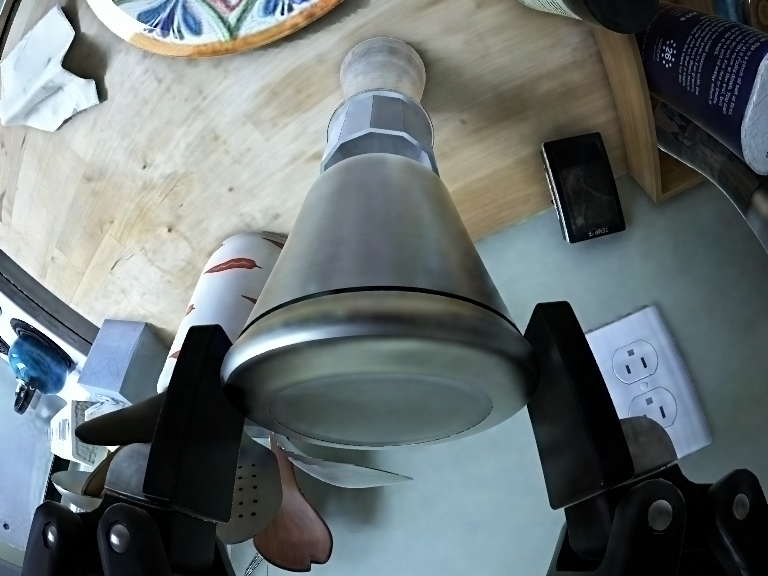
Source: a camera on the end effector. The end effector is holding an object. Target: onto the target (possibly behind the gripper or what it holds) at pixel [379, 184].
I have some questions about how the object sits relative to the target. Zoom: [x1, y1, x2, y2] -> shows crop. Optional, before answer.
[70, 0, 540, 470]
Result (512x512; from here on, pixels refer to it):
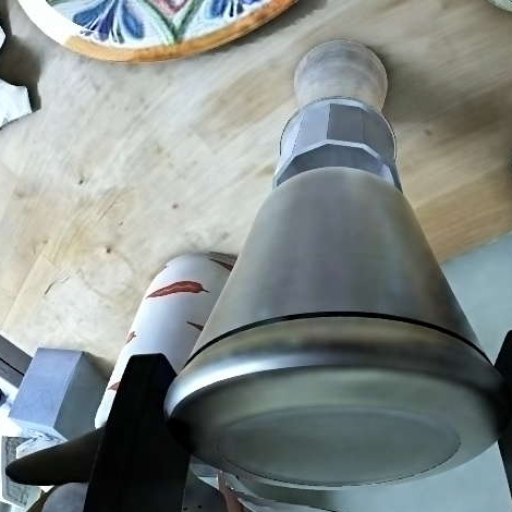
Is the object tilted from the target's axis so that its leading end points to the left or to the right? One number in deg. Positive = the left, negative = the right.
1
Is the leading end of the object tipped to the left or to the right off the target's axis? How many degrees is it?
left, 1 degree
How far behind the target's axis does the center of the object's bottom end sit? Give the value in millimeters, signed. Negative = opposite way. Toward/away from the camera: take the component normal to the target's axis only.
3.6
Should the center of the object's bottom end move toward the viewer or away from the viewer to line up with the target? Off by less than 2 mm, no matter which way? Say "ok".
toward
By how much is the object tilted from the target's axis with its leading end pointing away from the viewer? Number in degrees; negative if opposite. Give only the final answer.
-1
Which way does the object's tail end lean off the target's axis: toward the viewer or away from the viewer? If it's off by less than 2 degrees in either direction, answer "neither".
neither
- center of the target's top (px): (336, 200)
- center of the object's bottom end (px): (336, 239)
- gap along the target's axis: 16.2 mm
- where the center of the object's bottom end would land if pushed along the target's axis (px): (336, 210)
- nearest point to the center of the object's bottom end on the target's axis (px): (336, 229)
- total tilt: 2 degrees
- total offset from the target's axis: 3.6 mm
